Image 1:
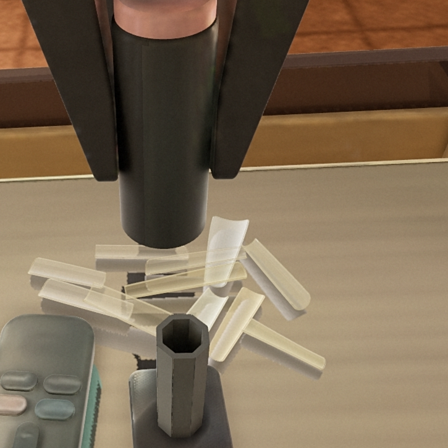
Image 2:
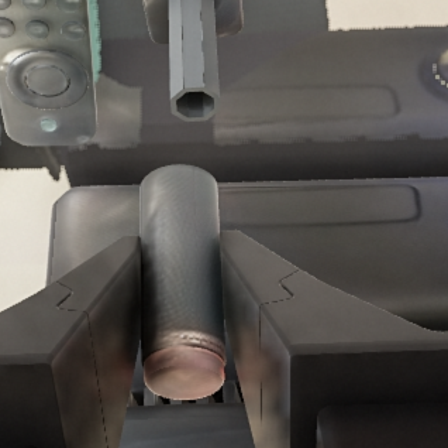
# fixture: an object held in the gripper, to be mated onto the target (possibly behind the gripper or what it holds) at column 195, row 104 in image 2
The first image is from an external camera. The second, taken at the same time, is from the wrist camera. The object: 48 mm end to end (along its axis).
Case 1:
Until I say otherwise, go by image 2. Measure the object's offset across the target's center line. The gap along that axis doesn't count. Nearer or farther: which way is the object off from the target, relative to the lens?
Nearer
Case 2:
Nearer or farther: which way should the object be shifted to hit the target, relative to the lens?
Farther
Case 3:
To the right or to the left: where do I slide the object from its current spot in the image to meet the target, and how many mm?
To the right, 4.5 mm
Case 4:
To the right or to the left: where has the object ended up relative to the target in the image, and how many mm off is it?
To the left, 4.5 mm
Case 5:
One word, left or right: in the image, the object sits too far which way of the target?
left
